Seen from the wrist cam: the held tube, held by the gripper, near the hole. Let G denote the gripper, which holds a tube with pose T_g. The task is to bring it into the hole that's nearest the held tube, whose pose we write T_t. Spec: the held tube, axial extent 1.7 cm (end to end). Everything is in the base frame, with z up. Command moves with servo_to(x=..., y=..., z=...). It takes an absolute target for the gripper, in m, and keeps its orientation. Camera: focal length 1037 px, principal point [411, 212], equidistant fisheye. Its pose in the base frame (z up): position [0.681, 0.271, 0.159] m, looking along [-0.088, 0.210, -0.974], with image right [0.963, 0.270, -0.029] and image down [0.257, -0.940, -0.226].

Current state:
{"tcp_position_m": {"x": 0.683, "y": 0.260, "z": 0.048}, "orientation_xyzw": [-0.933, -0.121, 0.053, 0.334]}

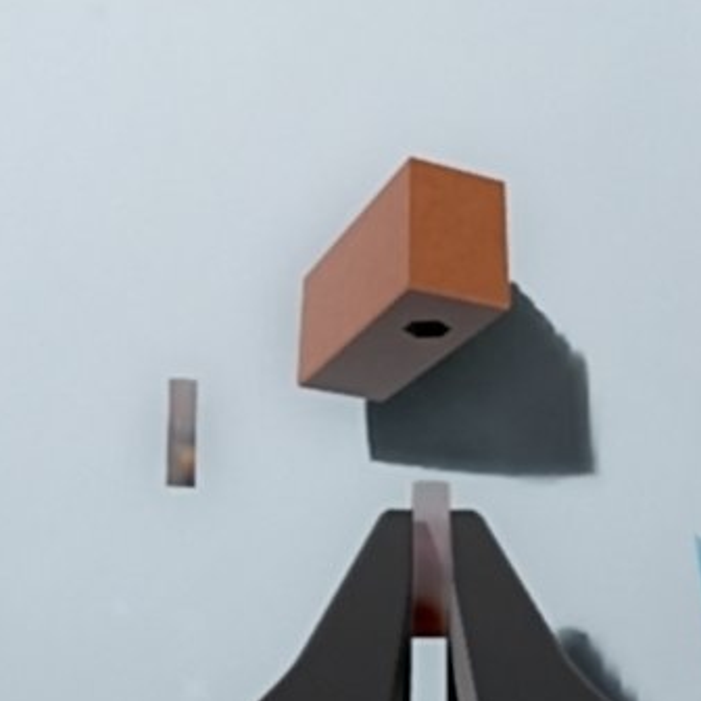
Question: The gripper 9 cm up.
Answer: servo_to(x=0.683, y=0.260, z=0.138)
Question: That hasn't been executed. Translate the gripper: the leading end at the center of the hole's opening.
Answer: servo_to(x=0.678, y=0.276, z=0.045)
